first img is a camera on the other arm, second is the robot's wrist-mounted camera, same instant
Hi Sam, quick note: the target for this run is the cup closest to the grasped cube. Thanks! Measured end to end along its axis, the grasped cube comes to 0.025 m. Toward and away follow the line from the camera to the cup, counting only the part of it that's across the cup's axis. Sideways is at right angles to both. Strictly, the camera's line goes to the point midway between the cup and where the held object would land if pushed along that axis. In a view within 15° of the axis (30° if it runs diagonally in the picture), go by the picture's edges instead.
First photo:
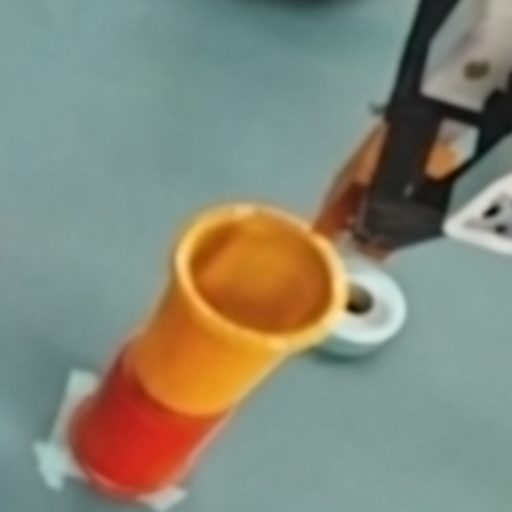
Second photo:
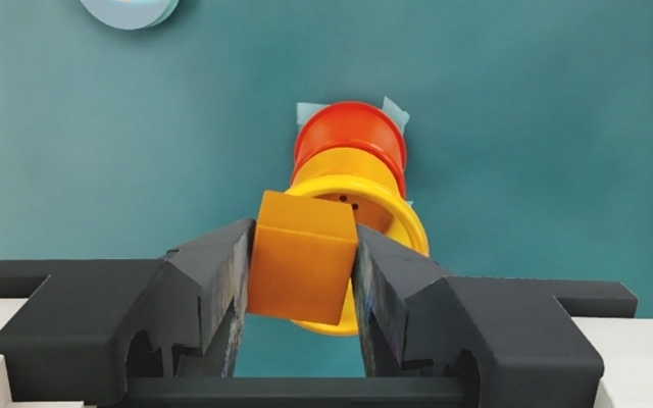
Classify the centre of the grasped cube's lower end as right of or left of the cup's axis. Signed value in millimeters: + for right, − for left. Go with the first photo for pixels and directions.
14.0
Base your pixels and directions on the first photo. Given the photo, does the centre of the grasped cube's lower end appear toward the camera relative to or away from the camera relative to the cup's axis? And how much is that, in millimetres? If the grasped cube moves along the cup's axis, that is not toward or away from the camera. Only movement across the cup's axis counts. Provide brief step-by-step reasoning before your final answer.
The first photo: leading end at (357, 220), cup at (259, 271)
The second photo: leading end at (301, 236), cup at (339, 263)
Let g be the gap along the axis, d the offset away from the first photo's camera, and s the offset to the right in the first photo
s ≈ 14.0 mm
In the first photo it looks 26.9 mm out along the axis: 0.71 g + 0.7 d - 0.02 s = 26.9
In the second photo it looks -11.5 mm across the axis (right is positive): -0.94 d + 0.33 s = -11.5
Solving: g = 21.4 mm, d = 17.1 mm
Answer: away, 17.1 mm
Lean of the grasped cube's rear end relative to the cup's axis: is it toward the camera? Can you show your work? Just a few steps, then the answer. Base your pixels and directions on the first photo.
Leading end at (357, 220)
10 mm back along its center line: (376, 199)
If it were straight, that would be at (376, 197)
The difference has a component of 1.9 px toward the camera
At about 2.43 px/mm, that's 1.9 / 2.43 = 0.8 mm
Its rear end leans asin(0.8 / 10) = 5° that way, so its leading end points away from the camera
Answer: yes
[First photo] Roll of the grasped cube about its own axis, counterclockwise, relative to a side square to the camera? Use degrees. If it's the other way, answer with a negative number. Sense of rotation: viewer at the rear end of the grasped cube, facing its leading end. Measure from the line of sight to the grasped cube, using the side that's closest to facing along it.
15
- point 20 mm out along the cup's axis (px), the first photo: (290, 231)
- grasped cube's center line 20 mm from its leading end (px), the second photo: (299, 269)
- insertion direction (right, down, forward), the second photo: [0.06, -0.36, 0.93]
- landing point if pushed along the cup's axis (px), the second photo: (308, 208)
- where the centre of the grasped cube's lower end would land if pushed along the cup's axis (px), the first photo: (319, 263)
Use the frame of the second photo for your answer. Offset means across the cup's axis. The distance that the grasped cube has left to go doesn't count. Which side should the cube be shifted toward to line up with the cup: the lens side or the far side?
the far side
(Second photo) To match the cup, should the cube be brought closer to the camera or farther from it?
Farther
